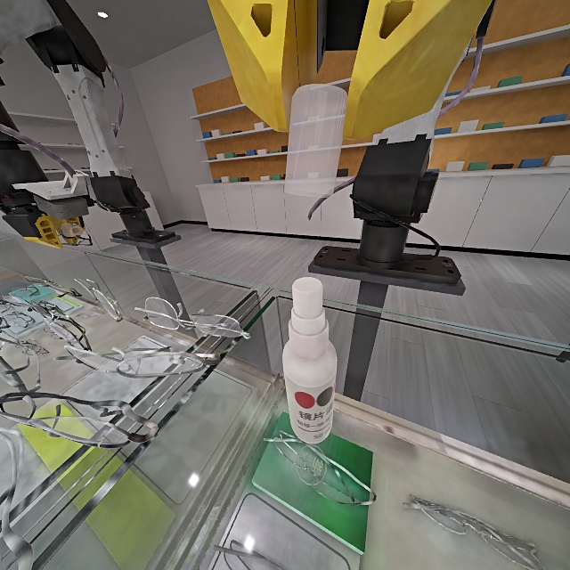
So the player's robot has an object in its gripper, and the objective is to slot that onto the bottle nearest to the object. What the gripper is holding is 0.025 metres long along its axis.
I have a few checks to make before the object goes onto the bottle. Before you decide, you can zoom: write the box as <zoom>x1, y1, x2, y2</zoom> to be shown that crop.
<zoom>180, 80, 490, 390</zoom>
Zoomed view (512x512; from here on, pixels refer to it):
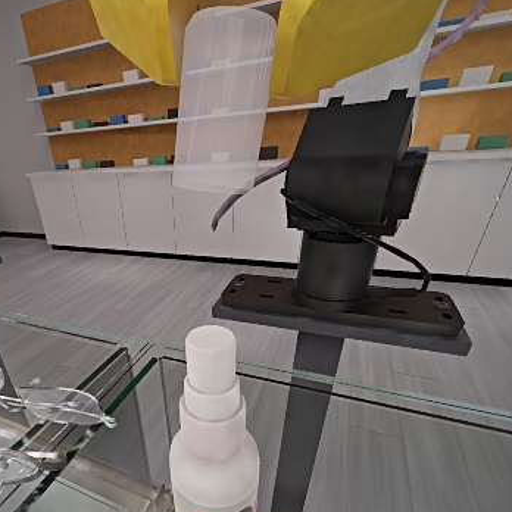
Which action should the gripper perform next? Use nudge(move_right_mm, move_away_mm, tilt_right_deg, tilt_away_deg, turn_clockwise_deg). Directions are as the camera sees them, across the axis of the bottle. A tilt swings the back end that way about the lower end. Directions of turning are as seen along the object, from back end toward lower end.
nudge(-0.6, -3.6, -9, -2, 0)
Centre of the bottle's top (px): [210, 336]
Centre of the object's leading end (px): [212, 188]
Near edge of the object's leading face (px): [212, 192]
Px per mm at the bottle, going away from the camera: 2.1
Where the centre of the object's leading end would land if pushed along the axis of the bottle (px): [212, 329]
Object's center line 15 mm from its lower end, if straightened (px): [211, 97]
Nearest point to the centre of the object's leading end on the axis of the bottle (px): [208, 190]
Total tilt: 9°
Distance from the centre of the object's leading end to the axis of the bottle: 4 mm
